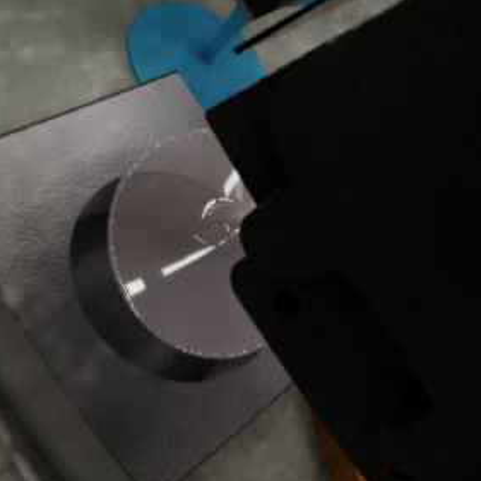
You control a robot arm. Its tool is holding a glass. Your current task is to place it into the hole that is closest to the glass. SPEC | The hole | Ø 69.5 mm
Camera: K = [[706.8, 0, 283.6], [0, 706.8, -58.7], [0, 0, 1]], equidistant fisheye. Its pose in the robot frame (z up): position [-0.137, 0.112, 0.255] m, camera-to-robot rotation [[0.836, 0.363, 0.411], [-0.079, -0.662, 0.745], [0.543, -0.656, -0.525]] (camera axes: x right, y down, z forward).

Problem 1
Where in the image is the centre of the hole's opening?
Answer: x=179, y=272

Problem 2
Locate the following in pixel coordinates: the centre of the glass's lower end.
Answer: x=215, y=242

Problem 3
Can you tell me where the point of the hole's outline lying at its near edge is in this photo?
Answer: x=95, y=331

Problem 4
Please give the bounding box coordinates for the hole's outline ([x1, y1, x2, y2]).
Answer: [69, 171, 277, 382]

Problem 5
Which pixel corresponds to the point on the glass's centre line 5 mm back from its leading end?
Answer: x=224, y=240

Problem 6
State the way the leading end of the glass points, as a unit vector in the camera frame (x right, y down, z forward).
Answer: [-0.60, 0.45, 0.66]

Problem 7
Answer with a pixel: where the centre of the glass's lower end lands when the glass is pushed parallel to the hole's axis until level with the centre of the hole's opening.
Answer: x=188, y=262

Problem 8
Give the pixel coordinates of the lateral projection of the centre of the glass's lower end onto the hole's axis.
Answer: x=206, y=252

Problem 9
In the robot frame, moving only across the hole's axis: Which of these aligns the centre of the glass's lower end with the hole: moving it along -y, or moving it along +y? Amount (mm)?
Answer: -y, 3.9 mm

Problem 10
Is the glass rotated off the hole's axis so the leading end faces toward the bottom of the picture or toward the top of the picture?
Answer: Up

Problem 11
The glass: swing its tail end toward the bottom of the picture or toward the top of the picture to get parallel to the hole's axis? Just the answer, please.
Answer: Up

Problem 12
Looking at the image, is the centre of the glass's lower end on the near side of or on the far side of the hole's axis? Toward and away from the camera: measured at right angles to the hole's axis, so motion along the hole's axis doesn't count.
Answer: Far side

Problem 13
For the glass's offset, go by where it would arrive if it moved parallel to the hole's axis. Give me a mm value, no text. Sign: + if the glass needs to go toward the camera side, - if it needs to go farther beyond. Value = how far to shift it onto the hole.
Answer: 4.9

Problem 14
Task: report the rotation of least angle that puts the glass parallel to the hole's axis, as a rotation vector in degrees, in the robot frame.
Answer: [-14, -4, 0]

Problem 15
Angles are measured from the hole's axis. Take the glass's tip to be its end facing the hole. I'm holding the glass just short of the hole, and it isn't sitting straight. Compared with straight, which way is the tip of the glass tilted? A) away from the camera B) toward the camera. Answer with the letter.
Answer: A

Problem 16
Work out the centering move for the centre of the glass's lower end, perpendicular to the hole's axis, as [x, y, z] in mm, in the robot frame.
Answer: [-3.1, -3.9, 0.0]

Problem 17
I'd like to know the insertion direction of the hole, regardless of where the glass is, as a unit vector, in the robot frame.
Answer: [0.00, 0.00, -1.00]

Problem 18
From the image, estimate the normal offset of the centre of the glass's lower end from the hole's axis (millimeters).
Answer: 4.9 mm

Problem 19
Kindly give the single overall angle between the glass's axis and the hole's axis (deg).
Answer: 15 degrees
